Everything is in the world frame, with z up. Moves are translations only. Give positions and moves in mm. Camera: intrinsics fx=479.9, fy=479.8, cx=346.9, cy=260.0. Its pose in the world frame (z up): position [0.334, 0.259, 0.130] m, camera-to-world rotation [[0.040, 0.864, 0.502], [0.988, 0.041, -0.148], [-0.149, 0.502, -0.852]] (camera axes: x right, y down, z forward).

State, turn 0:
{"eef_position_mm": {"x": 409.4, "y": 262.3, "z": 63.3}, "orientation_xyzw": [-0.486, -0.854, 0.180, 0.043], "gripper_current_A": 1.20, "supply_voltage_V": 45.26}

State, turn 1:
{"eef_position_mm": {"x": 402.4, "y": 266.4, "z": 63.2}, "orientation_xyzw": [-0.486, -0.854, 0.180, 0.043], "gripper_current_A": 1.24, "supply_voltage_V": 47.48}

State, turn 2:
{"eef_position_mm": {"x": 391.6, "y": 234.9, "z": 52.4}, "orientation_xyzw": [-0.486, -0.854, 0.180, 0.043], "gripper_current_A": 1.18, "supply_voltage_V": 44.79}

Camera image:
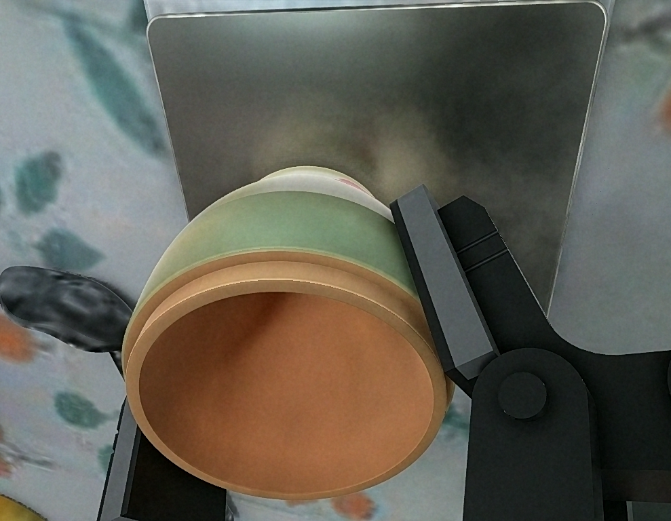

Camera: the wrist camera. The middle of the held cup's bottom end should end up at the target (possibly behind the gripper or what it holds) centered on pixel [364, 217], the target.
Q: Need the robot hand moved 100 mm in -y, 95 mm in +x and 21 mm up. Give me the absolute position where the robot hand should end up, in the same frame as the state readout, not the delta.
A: {"x": 486.6, "y": 134.9, "z": 73.4}
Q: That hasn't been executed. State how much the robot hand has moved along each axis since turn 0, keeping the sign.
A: {"x": -17.8, "y": -27.4, "z": -10.9}
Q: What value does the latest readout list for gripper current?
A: 1.18 A
